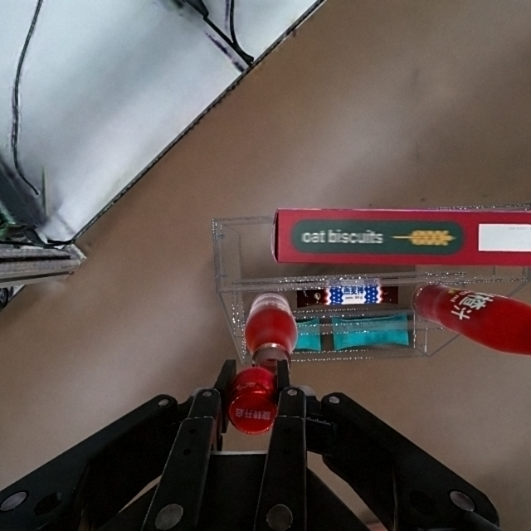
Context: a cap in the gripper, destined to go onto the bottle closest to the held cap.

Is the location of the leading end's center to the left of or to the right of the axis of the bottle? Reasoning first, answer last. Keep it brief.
Leading end at (255, 388), bottle at (271, 375)
Gap along the axis ≈ 14.6 mm
Pushed straight on, it lands at (256, 374)
Its miss has a component of 15.3 px to the left
Scale that way ≈ 1.53 px/mm
Offset = 15.3 / 1.53 = 10.0 mm
Answer: left

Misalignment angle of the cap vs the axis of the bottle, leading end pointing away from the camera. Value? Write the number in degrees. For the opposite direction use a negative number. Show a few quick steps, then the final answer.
If it were straight, the cap would be seen about 32° from end-on
It's seen about 38° from end-on
Its tail end leans 38 - 32 = 6° further from the camera, so its leading end points nearer to the camera
Answer: -6

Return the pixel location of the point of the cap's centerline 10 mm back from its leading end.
(254, 400)

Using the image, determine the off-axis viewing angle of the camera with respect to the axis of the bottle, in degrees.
29 degrees

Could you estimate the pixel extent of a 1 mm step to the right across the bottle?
1.5

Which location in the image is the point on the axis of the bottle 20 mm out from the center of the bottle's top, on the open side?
(272, 394)

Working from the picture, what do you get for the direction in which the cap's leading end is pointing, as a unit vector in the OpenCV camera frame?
[0.01, -0.17, 0.99]

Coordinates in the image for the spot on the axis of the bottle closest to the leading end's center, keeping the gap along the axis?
(272, 388)

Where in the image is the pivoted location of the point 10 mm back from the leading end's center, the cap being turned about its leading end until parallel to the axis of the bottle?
(254, 399)

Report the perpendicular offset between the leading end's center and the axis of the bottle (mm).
10.0 mm
